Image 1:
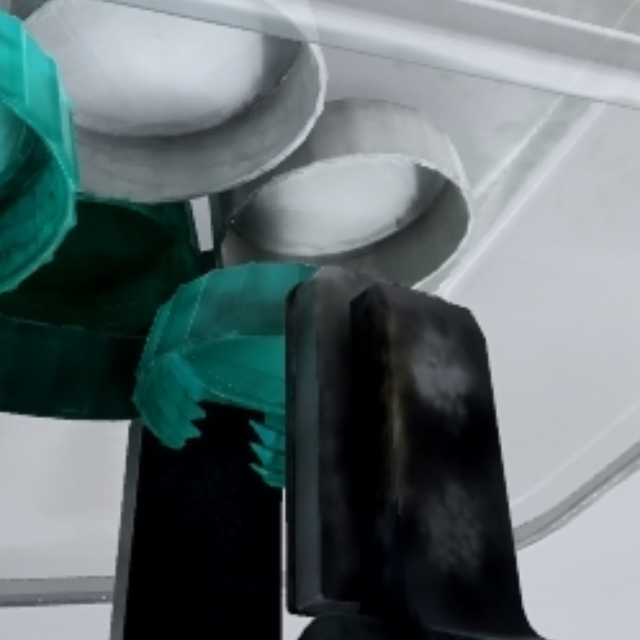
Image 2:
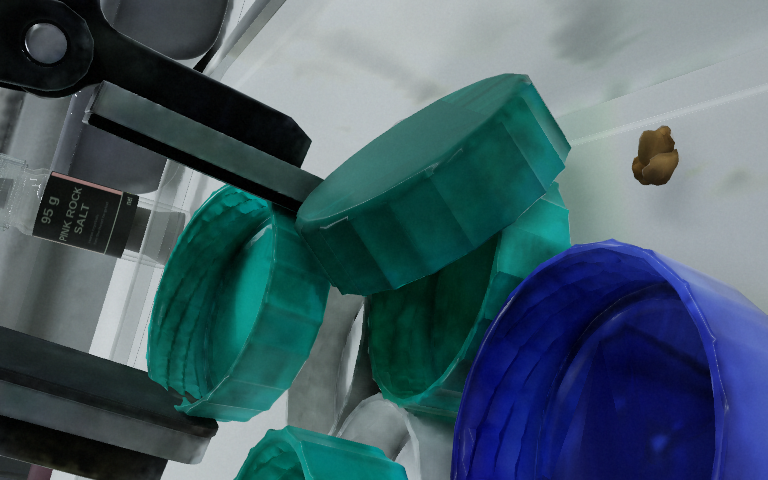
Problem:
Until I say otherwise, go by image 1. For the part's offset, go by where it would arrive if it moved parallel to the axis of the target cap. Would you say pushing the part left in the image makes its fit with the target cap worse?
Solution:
Yes

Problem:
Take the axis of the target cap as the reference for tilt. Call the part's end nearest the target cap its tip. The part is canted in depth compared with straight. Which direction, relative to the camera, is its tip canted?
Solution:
Away from the camera

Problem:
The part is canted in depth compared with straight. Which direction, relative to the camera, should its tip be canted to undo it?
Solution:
Toward the camera

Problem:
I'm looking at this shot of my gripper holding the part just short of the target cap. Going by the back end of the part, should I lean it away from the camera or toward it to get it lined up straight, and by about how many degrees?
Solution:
Away from the camera, 5°

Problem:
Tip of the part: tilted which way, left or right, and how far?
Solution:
15° to the right
